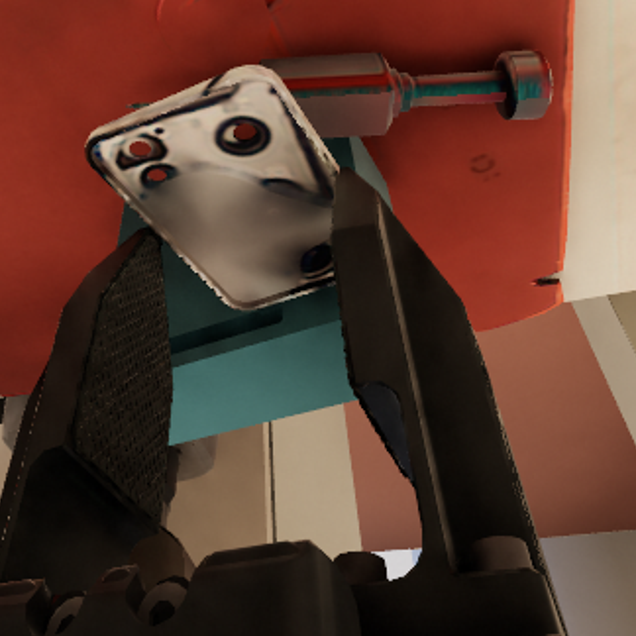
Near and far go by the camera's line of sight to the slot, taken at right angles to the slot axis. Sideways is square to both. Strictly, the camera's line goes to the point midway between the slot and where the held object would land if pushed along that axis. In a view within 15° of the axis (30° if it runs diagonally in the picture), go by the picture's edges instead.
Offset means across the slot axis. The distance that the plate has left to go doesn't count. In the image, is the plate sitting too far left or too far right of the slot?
Right
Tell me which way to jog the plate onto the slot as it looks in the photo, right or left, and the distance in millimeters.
Left, 26.5 millimeters
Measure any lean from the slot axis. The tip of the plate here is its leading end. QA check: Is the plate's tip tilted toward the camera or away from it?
The tip is tilted 2° away from the camera.
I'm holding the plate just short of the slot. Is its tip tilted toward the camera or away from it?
Away from the camera.
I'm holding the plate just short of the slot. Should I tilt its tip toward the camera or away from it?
Toward the camera.
